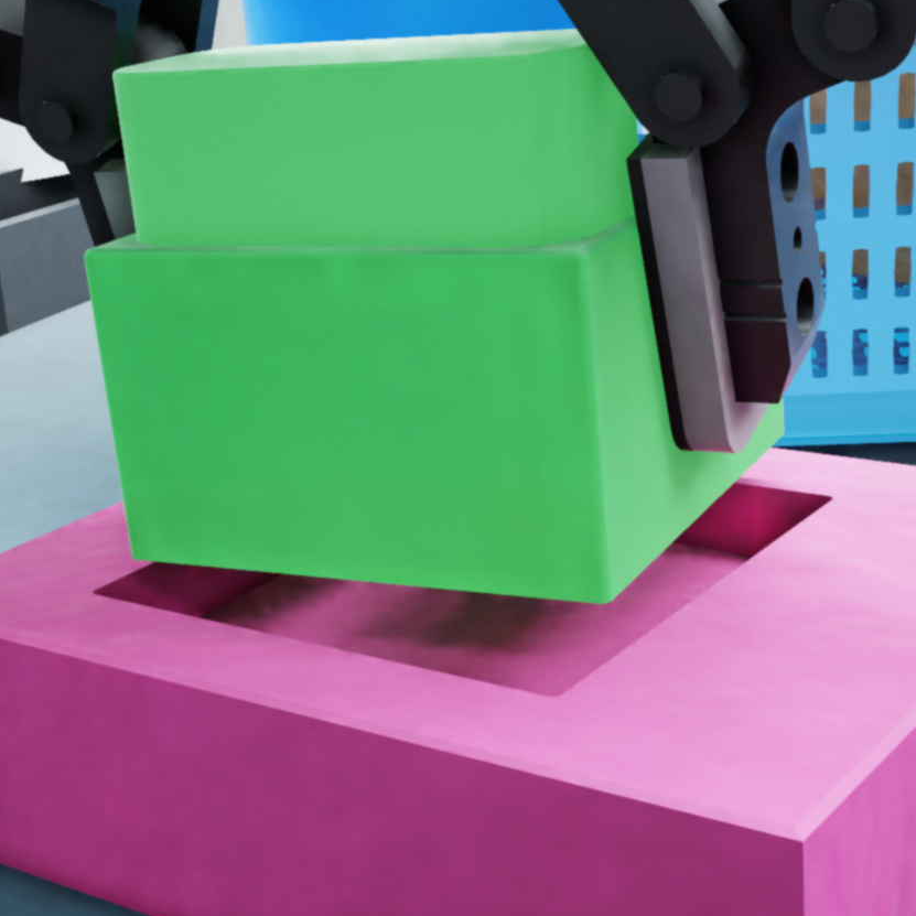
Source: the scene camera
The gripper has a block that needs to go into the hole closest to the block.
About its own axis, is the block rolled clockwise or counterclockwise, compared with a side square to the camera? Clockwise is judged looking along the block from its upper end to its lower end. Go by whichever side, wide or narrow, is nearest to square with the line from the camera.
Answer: clockwise
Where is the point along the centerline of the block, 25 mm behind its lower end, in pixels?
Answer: (455, 298)
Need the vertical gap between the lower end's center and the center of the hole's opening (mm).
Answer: 5.8 mm
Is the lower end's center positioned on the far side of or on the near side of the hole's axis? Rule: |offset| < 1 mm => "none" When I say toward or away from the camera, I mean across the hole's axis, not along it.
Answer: far side
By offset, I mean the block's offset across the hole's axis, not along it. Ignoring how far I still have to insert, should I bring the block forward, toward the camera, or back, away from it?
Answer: I should bring it forward.
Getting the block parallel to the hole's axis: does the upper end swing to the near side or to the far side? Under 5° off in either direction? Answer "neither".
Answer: neither
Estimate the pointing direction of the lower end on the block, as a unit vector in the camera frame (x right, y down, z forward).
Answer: [0.09, 0.94, 0.32]
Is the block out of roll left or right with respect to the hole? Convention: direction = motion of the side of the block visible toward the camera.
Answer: right
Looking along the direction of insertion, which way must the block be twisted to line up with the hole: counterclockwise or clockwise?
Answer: clockwise
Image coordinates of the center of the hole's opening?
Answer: (473, 543)
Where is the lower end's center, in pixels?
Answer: (474, 492)
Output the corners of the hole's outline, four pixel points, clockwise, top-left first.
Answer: (88, 593), (417, 438), (835, 496), (556, 698)
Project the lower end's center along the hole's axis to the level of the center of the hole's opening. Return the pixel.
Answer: (477, 535)
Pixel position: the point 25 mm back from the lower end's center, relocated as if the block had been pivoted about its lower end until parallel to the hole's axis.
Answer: (460, 298)
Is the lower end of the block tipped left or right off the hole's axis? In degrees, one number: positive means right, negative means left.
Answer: 1
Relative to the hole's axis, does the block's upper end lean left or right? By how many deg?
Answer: left, 1°
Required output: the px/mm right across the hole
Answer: 7.9
